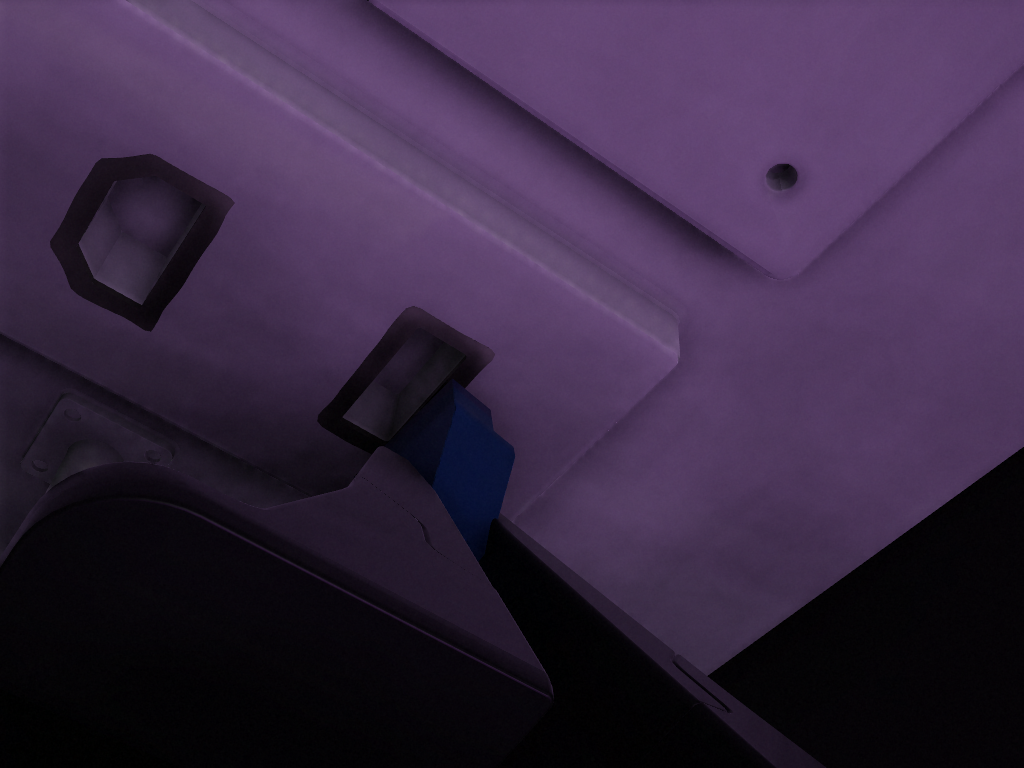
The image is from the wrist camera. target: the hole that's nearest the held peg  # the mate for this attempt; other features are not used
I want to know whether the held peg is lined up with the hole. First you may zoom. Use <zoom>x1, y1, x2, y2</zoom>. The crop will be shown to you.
<zoom>250, 270, 540, 560</zoom>
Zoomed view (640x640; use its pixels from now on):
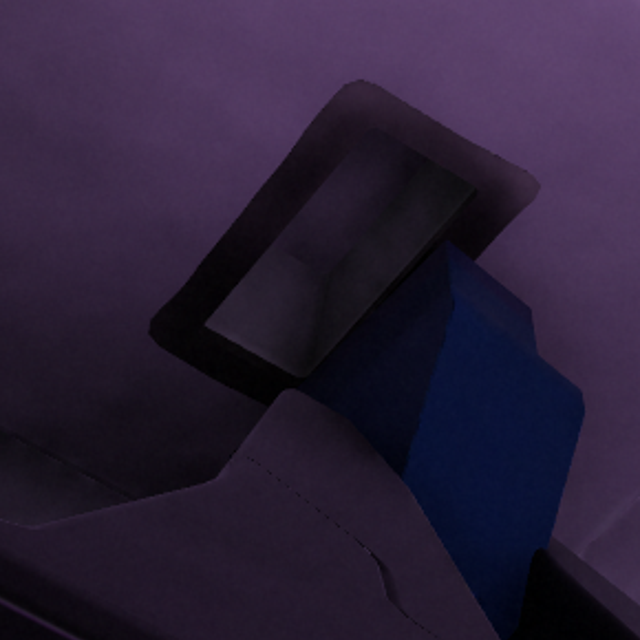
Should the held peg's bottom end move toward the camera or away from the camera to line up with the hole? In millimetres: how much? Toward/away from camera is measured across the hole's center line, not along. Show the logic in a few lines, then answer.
Leading end at (378, 383), hole at (335, 263)
Gap along the axis ≈ 5.5 mm
Pushed straight in, it lands at (390, 320)
Its miss has a component of 45.4 px away from the camera
Scale that way ≈ 13.13 px/mm
Offset = 45.4 / 13.13 = 3.5 mm
So: Toward, 3.5 mm
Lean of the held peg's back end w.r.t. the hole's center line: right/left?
Right
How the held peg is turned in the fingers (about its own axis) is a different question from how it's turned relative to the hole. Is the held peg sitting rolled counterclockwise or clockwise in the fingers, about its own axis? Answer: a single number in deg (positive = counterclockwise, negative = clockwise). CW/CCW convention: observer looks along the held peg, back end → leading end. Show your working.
Across its leading end, its midline runs from (335, 349) to (421, 416)
Square in the fingers, that would run from (330, 355) to (426, 411)
So it's rolled about 8° clockwise
So: -8
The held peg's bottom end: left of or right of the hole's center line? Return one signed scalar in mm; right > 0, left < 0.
+3.8
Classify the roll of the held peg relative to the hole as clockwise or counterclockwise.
Clockwise
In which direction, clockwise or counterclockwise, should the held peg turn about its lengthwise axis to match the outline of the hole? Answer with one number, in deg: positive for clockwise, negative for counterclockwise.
-8
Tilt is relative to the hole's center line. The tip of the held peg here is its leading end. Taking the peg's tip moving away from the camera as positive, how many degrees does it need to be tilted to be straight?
-14°
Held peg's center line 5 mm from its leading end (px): (380, 427)
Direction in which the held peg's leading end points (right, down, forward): [-0.09, -0.44, 0.89]
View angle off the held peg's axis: 29°
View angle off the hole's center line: 40°
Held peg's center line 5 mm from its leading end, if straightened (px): (367, 443)
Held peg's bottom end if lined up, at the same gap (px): (321, 325)
